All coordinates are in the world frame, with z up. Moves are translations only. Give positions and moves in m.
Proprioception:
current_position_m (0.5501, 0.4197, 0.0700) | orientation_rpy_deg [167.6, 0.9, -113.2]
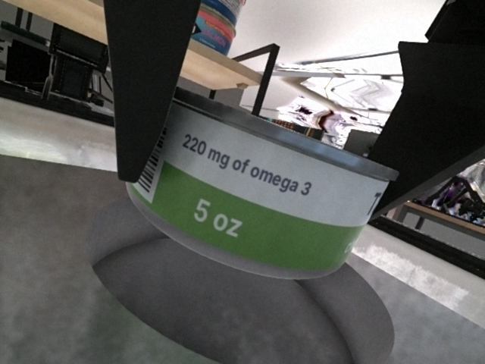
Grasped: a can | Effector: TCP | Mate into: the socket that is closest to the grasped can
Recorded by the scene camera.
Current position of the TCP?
(0.5501, 0.4197, 0.0700)
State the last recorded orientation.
[167.6, 0.9, -113.2]
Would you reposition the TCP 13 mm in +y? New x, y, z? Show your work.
Now at (0.5501, 0.4197, 0.0700)
Move by (0.0000, 0.0130, 0.0000)
x: 0.5501 + 0.0000 = 0.5501
y: 0.4197 + 0.0130 = 0.4327
z: 0.0700 + 0.0000 = 0.0700
=> (0.5501, 0.4327, 0.0700)
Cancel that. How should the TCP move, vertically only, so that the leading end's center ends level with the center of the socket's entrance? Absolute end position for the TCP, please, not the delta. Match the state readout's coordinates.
(0.5501, 0.4197, 0.0654)
